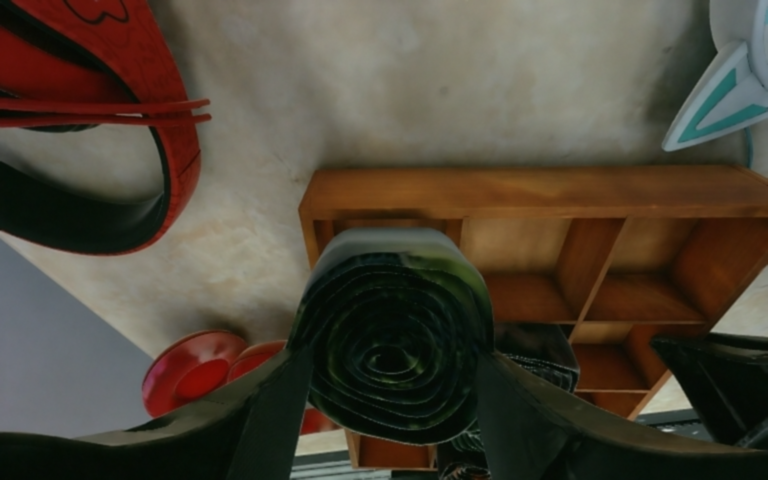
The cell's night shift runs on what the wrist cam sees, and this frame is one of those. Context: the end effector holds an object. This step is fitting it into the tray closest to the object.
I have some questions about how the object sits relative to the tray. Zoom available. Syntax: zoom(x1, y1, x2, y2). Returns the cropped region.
zoom(190, 150, 520, 480)
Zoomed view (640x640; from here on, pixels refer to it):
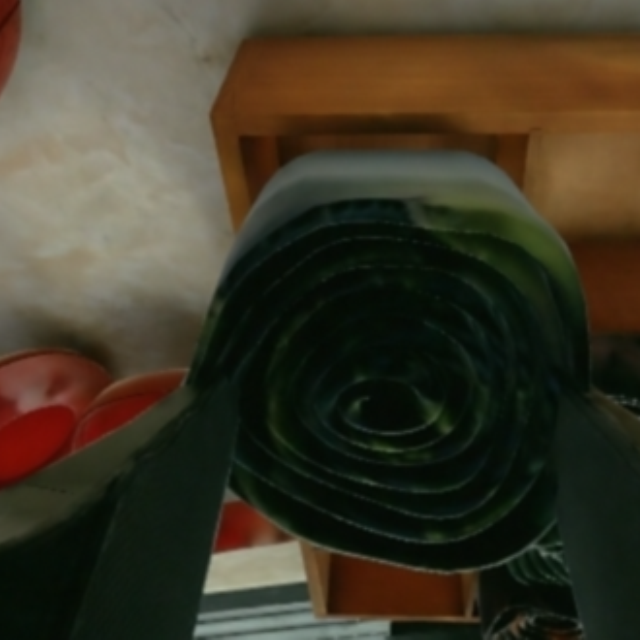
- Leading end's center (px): (390, 279)
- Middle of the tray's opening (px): (385, 243)
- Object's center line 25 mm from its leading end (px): (388, 320)
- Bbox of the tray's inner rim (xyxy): [236, 133, 530, 330]
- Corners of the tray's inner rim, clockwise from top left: (236, 135), (530, 133), (504, 330), (273, 329)
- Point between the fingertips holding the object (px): (390, 364)
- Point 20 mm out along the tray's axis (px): (384, 291)
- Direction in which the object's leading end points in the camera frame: [0.03, -0.26, 0.97]
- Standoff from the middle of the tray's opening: 16 mm
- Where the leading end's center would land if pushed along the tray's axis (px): (390, 241)
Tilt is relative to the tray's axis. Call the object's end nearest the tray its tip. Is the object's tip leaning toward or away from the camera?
It's leaning away from the camera.
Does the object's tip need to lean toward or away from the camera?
It needs to lean toward the camera.
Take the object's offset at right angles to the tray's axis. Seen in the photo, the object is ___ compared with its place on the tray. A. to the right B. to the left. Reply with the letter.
A
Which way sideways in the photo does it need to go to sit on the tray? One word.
left
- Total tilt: 21.9°
